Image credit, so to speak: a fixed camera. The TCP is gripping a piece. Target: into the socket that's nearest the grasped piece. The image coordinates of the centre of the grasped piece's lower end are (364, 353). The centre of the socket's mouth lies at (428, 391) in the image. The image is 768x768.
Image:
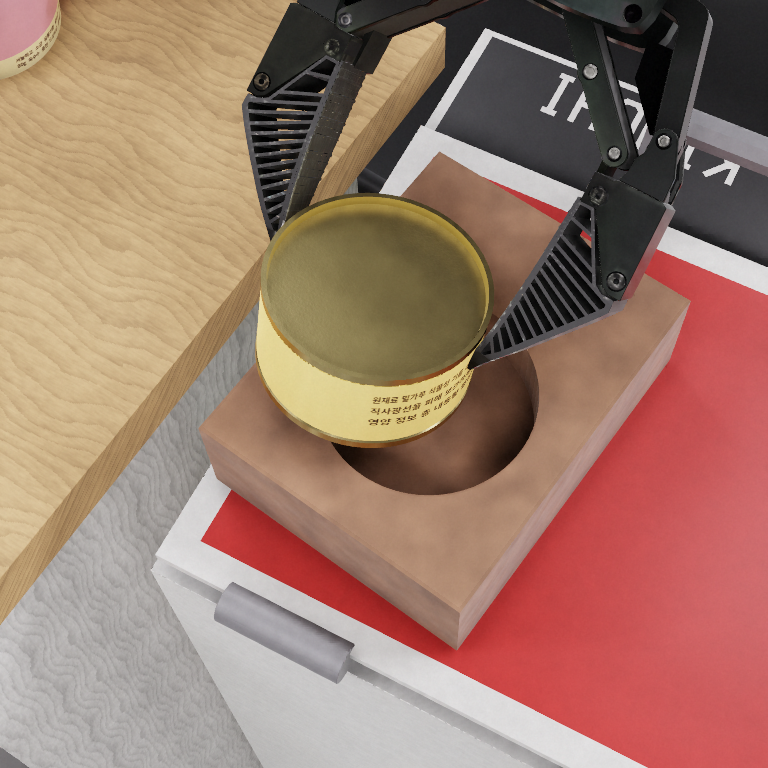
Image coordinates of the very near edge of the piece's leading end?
(369, 448)

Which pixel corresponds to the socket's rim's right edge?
(539, 387)

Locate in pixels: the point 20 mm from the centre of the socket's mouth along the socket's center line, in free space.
(428, 365)

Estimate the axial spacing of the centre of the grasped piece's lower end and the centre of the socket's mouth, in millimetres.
8.2

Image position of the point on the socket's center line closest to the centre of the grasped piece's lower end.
(428, 381)

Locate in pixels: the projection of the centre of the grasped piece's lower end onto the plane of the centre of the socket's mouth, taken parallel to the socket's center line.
(365, 364)

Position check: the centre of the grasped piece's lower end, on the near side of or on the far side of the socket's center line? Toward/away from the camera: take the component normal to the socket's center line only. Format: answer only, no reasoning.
far side

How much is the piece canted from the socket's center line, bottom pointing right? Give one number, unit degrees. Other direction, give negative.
-8.7

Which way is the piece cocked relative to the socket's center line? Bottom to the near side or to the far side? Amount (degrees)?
7.5° to the near side

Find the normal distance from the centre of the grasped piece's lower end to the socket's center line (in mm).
24.0
